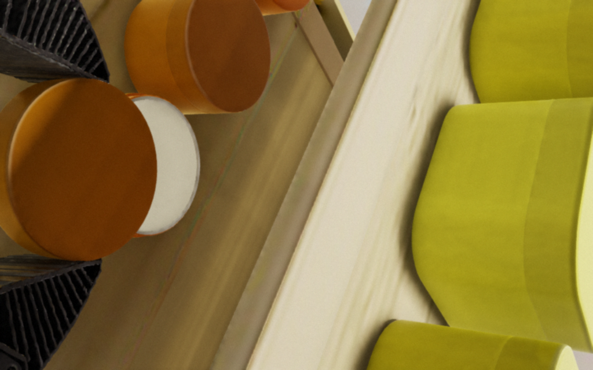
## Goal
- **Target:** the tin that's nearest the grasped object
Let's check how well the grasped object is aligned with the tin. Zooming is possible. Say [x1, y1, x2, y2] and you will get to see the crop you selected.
[0, 0, 350, 350]
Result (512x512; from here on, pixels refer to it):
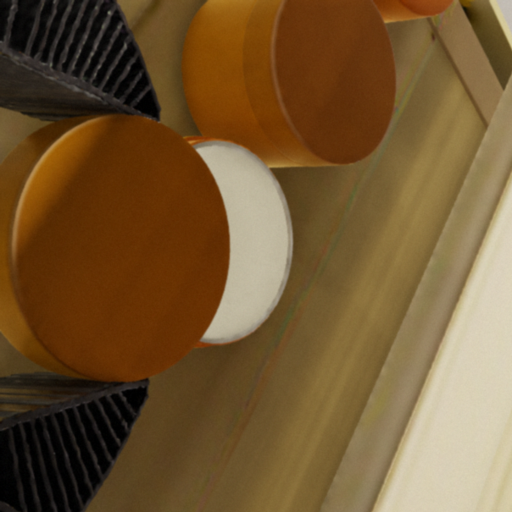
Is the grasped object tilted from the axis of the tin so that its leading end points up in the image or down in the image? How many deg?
up, 0.2 degrees
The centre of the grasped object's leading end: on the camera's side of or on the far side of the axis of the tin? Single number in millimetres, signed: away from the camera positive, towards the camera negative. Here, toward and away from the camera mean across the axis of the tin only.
-41
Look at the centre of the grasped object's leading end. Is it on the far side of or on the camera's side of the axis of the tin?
camera's side
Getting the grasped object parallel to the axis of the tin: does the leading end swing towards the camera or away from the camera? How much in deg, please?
away, 1.4 degrees
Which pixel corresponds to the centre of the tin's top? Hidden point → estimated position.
(224, 242)
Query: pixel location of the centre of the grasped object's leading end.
(98, 247)
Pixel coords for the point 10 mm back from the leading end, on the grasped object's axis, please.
(131, 248)
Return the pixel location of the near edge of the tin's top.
(138, 240)
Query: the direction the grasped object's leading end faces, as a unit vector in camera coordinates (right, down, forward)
[-0.85, -0.03, 0.53]
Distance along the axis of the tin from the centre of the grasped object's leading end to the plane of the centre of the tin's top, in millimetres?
7 mm
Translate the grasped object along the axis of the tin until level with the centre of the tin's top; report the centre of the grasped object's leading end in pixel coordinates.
(75, 247)
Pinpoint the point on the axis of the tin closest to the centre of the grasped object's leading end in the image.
(246, 242)
